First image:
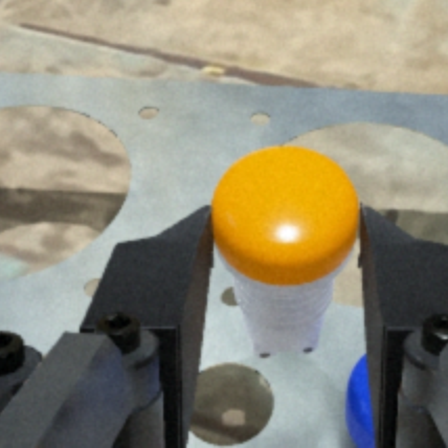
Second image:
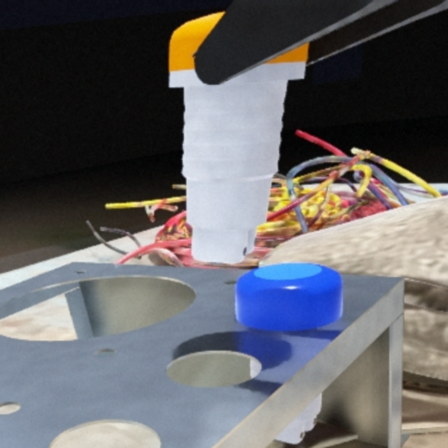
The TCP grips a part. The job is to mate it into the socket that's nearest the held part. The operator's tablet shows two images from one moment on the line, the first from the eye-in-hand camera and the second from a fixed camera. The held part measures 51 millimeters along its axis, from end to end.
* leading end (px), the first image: [282, 335]
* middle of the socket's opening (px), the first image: [227, 402]
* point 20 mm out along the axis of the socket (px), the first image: [224, 351]
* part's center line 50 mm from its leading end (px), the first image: [285, 192]
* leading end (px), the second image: [223, 257]
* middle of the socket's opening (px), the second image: [212, 367]
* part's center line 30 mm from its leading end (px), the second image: [232, 122]
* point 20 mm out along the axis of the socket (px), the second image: [207, 285]
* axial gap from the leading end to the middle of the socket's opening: 23.0 mm
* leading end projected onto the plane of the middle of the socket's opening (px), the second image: [227, 347]
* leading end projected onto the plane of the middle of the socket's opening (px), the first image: [282, 395]
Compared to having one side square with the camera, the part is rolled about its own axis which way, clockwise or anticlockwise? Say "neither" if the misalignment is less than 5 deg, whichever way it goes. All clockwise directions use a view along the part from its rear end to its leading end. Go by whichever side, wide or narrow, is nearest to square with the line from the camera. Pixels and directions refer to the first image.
anticlockwise
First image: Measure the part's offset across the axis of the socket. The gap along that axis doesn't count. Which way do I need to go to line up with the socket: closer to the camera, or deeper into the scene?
Closer to the camera.
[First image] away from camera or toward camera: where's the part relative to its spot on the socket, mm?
away from camera, 1.2 mm
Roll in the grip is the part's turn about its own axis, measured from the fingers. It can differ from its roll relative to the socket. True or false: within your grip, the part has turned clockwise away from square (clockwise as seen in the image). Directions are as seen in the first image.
False
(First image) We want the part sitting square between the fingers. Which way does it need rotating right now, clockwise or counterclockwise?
It needs rotating clockwise, by 8°.
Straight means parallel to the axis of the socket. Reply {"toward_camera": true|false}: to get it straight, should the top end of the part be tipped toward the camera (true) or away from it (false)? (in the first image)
{"toward_camera": false}
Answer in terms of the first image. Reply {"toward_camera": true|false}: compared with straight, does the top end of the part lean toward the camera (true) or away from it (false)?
{"toward_camera": true}
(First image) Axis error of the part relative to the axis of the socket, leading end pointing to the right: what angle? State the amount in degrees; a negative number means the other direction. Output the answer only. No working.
0
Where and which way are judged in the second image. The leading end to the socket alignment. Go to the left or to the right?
left
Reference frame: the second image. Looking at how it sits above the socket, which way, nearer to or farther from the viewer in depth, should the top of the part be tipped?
Away from the viewer
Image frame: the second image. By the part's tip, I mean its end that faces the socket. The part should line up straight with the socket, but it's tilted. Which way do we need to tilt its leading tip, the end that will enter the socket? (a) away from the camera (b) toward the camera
b
